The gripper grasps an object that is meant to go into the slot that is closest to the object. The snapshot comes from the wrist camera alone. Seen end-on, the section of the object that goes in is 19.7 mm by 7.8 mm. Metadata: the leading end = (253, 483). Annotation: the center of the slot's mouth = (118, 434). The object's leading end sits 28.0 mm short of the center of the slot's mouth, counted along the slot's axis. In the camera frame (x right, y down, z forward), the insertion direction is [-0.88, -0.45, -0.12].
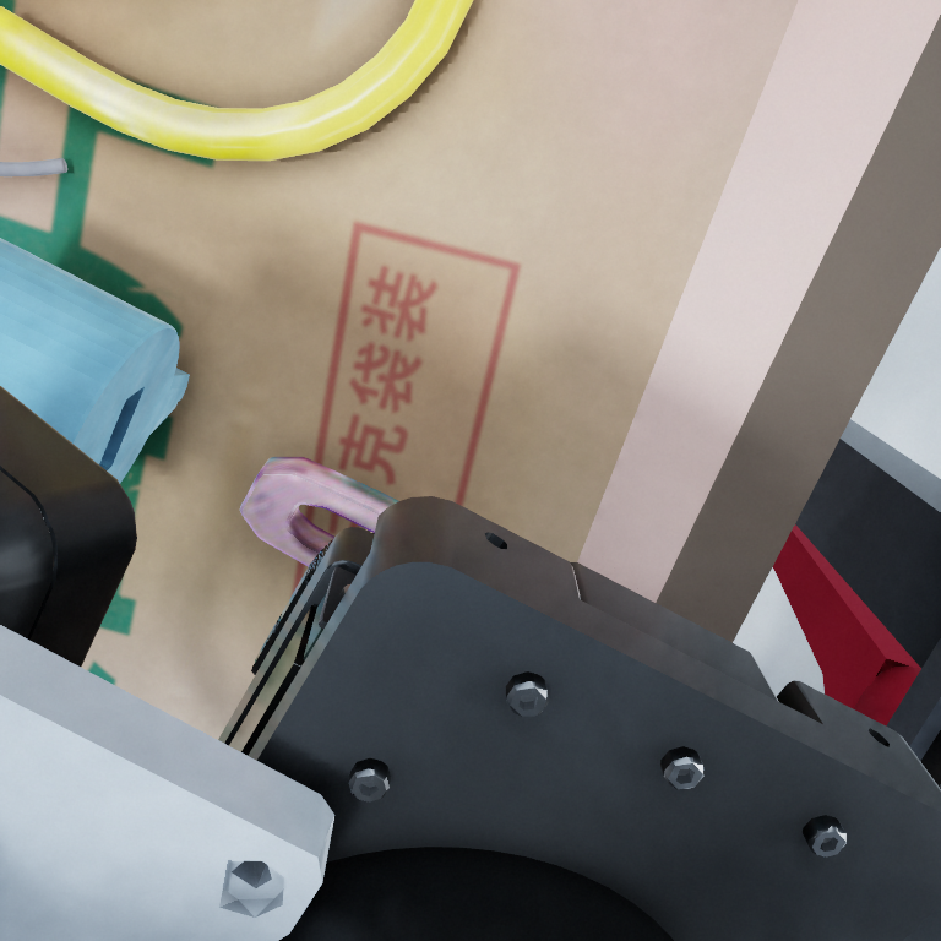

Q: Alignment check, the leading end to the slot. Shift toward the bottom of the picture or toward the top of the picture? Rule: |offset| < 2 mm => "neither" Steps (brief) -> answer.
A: Leading end at (253, 483), slot at (118, 434)
Gap along the axis ≈ 28.0 mm
Pushed straight in, it lands at (125, 419)
Its miss has a component of 16.6 px toward the top of the picture
Scale that way ≈ 5.05 px/mm
Offset = 16.6 / 5.05 = 3.3 mm
So: Down
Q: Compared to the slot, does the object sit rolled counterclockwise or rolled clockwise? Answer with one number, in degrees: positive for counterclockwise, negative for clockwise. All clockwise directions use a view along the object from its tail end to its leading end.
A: 1
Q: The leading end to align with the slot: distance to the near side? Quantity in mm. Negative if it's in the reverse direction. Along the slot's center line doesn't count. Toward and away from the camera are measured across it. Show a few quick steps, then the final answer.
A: Leading end at (253, 483), slot at (118, 434)
Gap along the axis ≈ 28.0 mm
Pushed straight in, it lands at (125, 419)
Its miss has a component of 0.7 px to the near side
Scale that way ≈ 1.31 px/mm
Offset = 0.7 / 1.31 = 0.5 mm
So: -0.5
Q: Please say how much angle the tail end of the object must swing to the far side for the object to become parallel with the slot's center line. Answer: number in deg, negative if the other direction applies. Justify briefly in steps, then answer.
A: If it were straight, the object would be seen about 85° from end-on
It's seen about 87° from end-on
Its tail end leans 87 - 85 = 2° to the far side, so its leading end points to the near side
So: -2
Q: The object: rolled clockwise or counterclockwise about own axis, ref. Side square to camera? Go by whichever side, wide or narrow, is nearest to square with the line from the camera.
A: Counterclockwise
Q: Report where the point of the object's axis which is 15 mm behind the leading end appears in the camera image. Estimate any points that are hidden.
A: (319, 517)
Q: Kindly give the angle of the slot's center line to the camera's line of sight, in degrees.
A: 76 degrees
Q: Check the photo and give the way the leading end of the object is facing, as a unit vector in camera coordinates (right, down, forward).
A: [-0.87, -0.47, -0.15]
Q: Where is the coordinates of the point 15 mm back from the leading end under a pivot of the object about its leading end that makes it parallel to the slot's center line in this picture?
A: (320, 516)
